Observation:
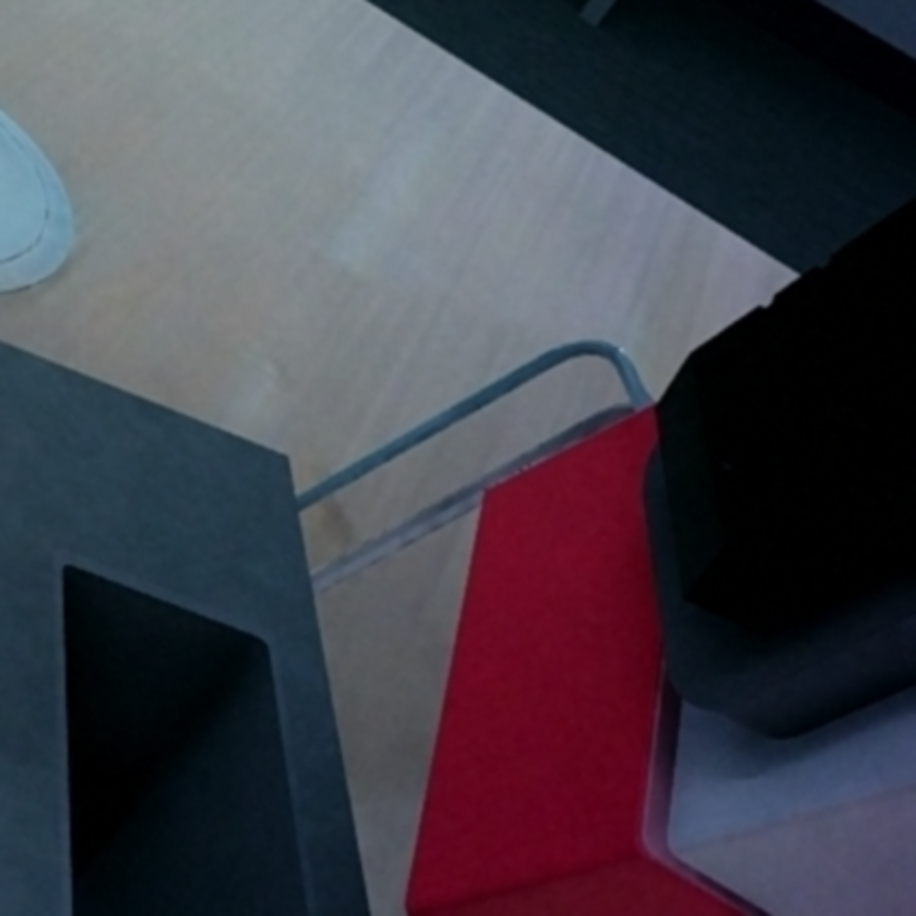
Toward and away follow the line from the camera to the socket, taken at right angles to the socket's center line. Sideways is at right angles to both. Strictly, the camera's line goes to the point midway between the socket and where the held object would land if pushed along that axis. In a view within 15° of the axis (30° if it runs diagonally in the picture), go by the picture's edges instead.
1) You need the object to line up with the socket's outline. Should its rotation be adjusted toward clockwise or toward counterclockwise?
It should be adjusted toward counterclockwise.
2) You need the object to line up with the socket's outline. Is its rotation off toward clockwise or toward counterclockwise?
It's off toward clockwise.
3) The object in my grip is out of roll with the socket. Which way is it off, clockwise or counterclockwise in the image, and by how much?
Clockwise, by 7°.
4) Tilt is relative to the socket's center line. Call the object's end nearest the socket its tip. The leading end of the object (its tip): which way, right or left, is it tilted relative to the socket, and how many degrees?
Left, 17°
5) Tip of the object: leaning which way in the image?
Left
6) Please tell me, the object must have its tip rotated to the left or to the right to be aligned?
To the right.
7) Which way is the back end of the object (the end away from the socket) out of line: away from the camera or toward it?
Toward it
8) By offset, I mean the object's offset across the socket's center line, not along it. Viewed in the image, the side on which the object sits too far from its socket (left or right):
Right
